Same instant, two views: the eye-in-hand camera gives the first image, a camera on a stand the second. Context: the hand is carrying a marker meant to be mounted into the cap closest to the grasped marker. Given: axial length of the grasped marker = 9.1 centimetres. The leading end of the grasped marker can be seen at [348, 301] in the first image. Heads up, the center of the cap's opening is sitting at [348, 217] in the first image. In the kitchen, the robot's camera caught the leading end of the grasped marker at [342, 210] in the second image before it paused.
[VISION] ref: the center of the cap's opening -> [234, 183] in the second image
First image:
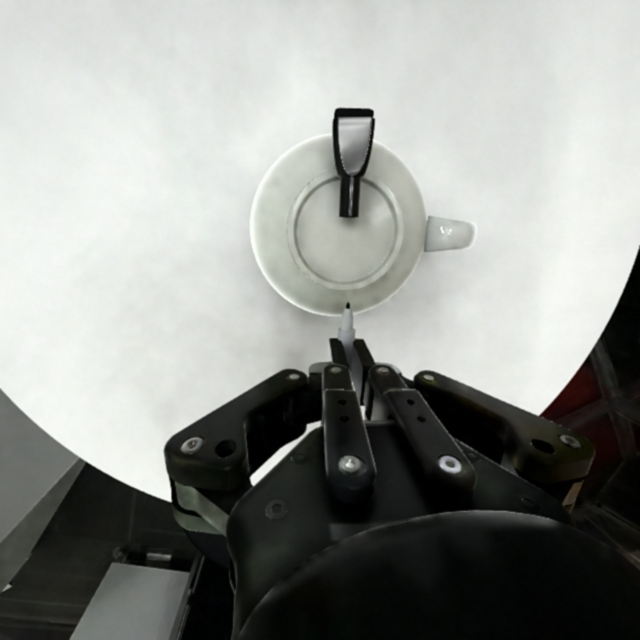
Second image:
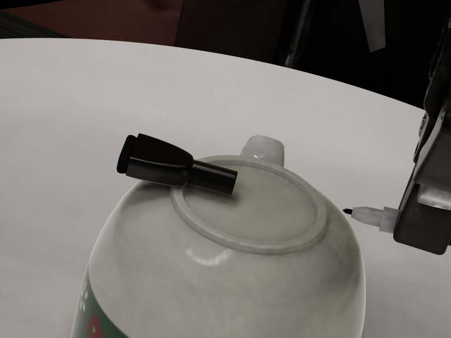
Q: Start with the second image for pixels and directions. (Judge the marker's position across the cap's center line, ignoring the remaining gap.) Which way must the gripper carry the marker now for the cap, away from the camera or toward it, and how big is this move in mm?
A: Toward the camera, 1.7 mm.
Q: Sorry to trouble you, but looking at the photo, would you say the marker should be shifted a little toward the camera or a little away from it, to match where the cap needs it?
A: toward
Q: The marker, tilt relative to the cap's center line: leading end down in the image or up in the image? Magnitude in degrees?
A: Down, 3°
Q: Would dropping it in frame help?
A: Yes
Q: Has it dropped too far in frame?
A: No
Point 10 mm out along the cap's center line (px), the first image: [347, 237]
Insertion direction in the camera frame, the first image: [0.02, -0.95, -0.30]
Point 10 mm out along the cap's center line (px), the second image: [258, 190]
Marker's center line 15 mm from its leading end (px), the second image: [379, 218]
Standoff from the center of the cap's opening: 44.2 mm
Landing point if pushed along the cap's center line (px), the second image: [235, 181]
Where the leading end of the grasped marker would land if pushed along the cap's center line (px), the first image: [352, 217]
